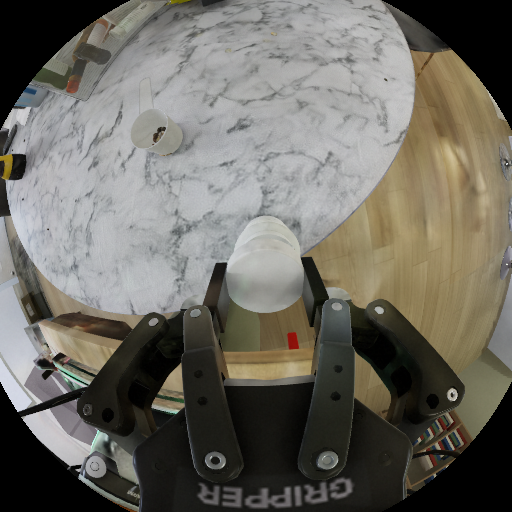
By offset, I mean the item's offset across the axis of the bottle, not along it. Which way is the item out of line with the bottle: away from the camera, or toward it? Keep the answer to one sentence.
It is out of line away from the camera.
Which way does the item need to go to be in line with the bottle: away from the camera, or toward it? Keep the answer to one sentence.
It needs to go toward the camera.
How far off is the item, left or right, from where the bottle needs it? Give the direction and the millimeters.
2.3 mm left
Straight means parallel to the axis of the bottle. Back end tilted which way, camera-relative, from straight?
Away from the camera.
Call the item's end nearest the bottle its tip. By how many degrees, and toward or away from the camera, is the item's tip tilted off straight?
15 degrees, toward the camera.
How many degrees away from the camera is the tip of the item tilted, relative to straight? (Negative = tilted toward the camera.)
-15°
